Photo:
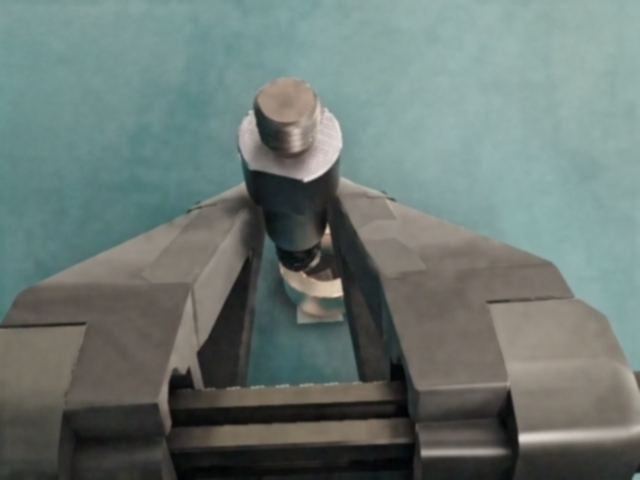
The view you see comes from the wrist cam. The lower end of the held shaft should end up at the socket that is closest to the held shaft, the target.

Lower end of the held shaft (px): (299, 254)
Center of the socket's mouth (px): (325, 257)
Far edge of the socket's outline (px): (322, 234)
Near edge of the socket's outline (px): (329, 281)
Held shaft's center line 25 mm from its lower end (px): (295, 211)
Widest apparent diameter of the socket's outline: 57 px
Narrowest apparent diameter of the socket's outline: 47 px
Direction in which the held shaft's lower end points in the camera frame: [0.00, 0.42, 0.91]
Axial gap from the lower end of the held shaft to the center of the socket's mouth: 3 mm
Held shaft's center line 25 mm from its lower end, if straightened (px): (288, 195)
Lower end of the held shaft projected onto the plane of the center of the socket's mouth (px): (300, 261)
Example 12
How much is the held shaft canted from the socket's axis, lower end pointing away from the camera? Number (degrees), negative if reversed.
11
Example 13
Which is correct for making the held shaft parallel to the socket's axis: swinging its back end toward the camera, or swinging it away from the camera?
Away
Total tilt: 11°
